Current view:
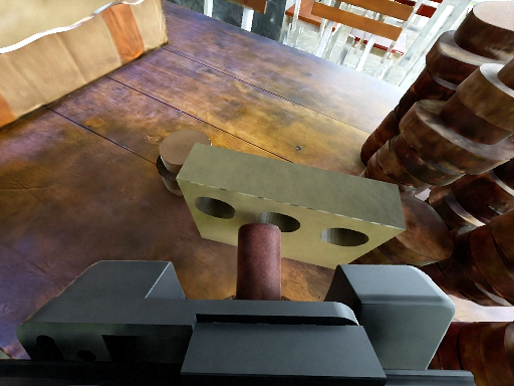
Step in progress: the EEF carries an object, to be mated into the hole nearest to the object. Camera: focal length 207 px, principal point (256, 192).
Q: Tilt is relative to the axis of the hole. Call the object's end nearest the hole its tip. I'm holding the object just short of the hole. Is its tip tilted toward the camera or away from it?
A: Toward the camera.
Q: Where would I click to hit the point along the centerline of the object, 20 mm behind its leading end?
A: (258, 252)
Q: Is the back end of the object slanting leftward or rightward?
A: It slants rightward.
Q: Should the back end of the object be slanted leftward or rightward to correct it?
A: It should be slanted leftward.
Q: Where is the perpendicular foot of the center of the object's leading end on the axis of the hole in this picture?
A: (276, 229)
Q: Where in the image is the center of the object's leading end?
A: (259, 225)
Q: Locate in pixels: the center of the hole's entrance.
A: (277, 223)
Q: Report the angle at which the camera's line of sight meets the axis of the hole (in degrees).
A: 64.1
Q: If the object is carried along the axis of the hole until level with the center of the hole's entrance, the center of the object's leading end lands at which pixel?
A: (260, 219)
